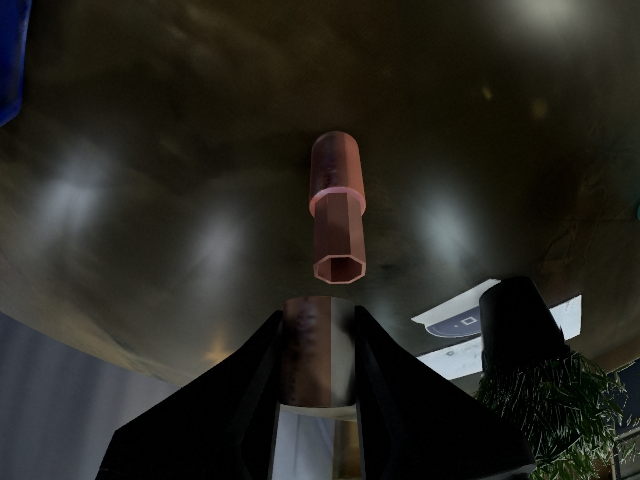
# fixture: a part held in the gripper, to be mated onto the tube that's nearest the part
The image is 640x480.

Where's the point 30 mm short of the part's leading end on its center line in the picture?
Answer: (317, 388)
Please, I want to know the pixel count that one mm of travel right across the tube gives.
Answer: 2.7
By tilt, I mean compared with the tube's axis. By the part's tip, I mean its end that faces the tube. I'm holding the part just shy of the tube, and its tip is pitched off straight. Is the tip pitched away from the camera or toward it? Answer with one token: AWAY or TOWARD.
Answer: TOWARD
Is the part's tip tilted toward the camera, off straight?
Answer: Yes.
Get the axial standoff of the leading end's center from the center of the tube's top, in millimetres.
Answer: 13 mm
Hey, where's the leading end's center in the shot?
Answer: (318, 304)
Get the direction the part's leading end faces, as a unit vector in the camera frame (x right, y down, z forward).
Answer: [0.01, -0.91, 0.41]
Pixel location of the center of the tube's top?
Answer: (339, 270)
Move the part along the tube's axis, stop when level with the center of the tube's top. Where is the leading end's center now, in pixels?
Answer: (319, 274)
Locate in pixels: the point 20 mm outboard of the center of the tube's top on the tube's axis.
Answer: (341, 319)
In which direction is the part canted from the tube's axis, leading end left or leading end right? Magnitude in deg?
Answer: Right, 1°
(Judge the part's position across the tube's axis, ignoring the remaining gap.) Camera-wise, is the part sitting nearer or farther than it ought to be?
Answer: farther
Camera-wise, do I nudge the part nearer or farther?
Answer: nearer
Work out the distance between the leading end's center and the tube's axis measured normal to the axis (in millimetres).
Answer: 8 mm
